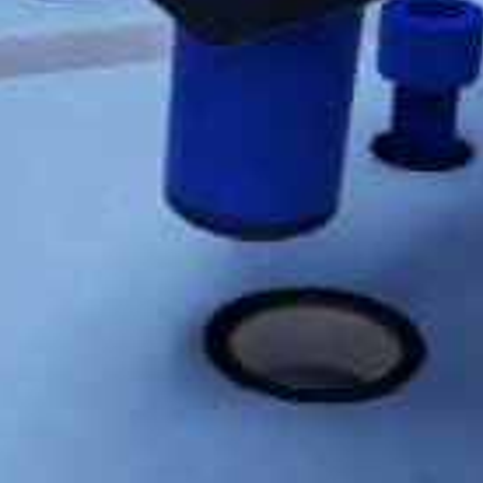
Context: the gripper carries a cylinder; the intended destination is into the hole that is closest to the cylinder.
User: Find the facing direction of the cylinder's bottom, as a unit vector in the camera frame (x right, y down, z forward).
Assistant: [-0.10, 0.86, 0.50]

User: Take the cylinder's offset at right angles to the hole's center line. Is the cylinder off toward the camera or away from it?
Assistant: toward

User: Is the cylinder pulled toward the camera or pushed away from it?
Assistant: pulled

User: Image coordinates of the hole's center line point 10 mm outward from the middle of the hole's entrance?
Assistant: [321, 252]

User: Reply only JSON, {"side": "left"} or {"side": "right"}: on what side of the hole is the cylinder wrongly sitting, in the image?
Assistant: {"side": "left"}

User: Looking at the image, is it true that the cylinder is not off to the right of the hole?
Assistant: Yes

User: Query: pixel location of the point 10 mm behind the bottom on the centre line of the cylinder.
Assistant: [260, 100]

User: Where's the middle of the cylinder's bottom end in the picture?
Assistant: [250, 198]

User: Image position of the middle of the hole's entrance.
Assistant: [315, 342]

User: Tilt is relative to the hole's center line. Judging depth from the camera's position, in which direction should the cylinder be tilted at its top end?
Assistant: Away from the camera's position

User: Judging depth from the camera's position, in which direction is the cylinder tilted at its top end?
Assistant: Toward the camera's position

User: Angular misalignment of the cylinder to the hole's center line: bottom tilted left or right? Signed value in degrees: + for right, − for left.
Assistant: -3

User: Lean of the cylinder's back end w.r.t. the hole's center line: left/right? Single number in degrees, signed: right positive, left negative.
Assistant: 3

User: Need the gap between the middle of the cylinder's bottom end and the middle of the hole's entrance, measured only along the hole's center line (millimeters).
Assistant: 17.4 mm

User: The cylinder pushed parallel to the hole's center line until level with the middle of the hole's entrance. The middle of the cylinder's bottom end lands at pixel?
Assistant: [244, 360]
